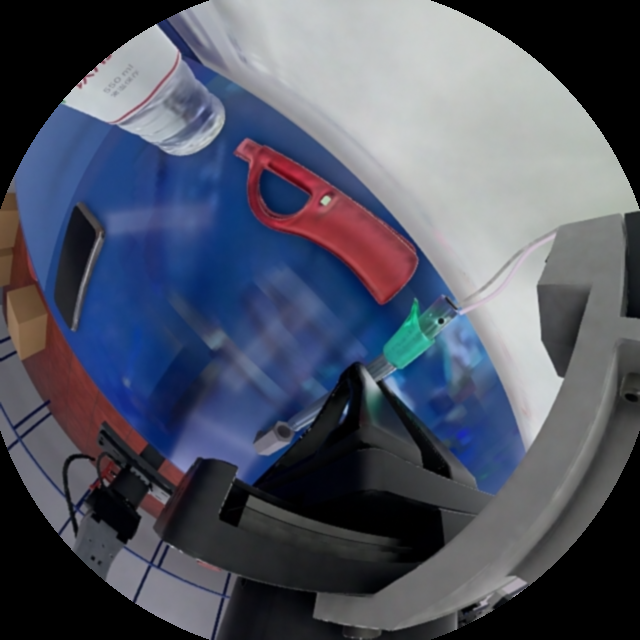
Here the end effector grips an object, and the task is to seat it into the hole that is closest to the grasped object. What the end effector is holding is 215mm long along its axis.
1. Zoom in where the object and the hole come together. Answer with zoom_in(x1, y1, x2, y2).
zoom_in(230, 370, 330, 470)
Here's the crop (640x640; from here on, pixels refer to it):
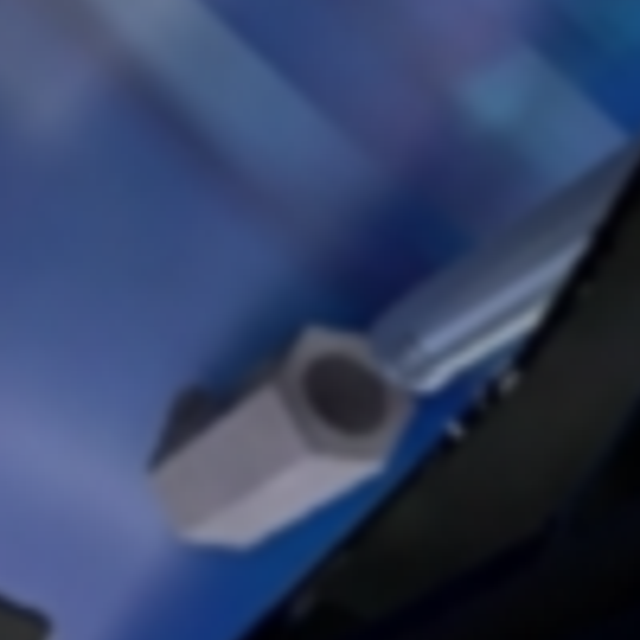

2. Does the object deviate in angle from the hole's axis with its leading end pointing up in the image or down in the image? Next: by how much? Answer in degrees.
2° up

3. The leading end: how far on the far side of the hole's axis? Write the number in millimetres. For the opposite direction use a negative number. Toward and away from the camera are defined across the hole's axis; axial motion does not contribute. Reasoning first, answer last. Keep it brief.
Leading end at [403, 356], hole at [345, 395]
Gap along the axis ≈ 21.3 mm
Pushed straight in, it lands at [321, 413]
Its miss has a component of 30.0 px toward the camera
Scale that way ≈ 6.55 px/mm
Offset = 30.0 / 6.55 = 4.6 mm
Final answer: -4.6

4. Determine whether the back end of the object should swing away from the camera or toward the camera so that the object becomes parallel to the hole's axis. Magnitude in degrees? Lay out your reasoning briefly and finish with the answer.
If it were straight, the object would be seen about 36° from end-on
It's seen about 34° from end-on
Its back end leans 36 - 34 = 2° toward the camera, so its leading end points away from the camera
Final answer: 2° away
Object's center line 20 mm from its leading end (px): [494, 297]
